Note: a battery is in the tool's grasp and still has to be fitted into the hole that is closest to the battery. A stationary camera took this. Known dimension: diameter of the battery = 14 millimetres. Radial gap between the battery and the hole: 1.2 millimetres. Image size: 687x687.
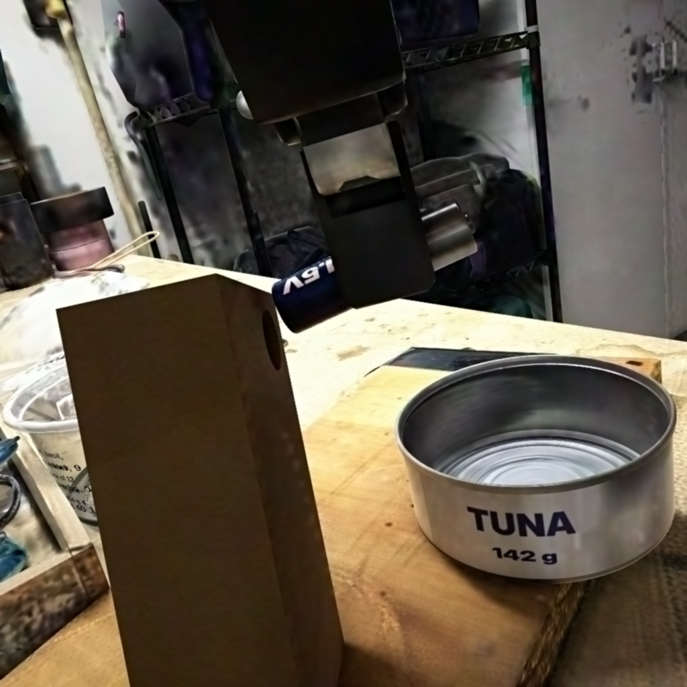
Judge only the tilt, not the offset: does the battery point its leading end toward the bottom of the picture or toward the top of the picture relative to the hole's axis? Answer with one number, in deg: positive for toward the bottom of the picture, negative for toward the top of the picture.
12
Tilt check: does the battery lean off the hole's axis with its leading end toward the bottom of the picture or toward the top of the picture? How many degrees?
down, 12°
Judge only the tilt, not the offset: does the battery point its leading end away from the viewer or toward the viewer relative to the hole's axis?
away
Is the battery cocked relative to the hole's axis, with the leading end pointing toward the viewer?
no
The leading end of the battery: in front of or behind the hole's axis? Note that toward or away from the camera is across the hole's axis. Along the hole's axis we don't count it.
in front
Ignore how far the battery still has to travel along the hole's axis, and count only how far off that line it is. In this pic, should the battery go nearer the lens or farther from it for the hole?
Farther
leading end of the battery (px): x=284, y=309
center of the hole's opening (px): x=271, y=339
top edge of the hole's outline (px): x=265, y=307
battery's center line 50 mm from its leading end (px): x=470, y=222
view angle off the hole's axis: 78°
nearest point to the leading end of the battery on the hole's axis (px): x=291, y=335
